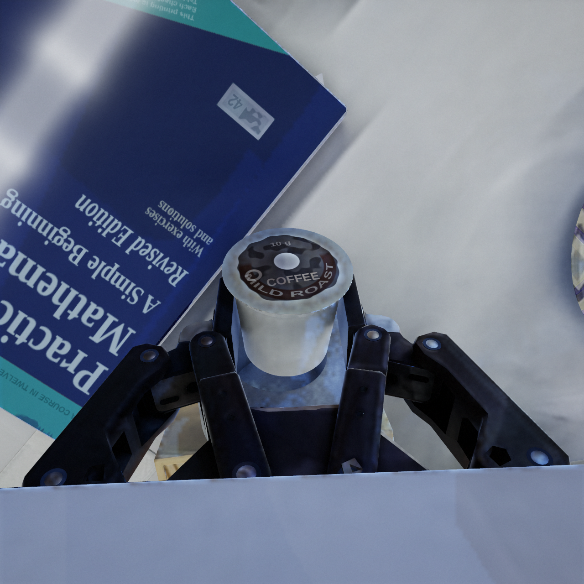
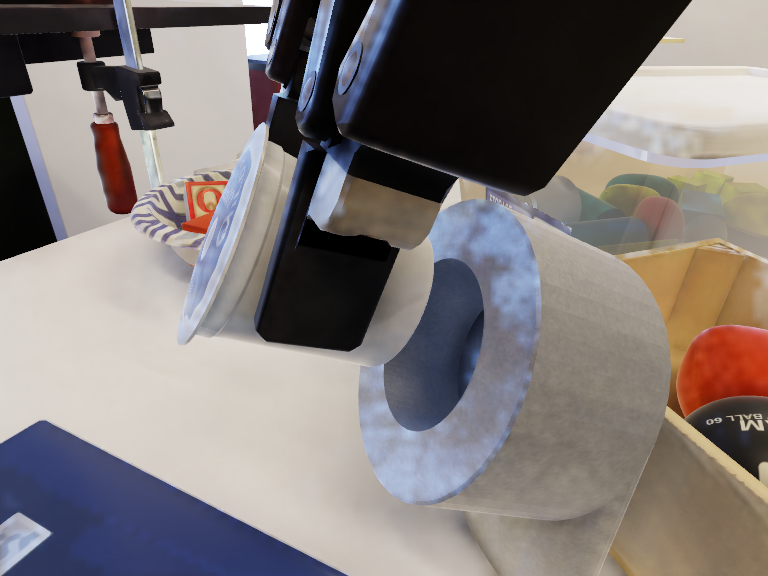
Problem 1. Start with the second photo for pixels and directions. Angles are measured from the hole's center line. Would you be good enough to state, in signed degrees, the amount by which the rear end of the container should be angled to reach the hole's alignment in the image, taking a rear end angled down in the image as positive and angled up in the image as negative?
+3°

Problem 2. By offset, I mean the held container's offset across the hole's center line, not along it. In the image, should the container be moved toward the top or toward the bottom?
Bottom

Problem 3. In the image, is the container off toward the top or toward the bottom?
Top
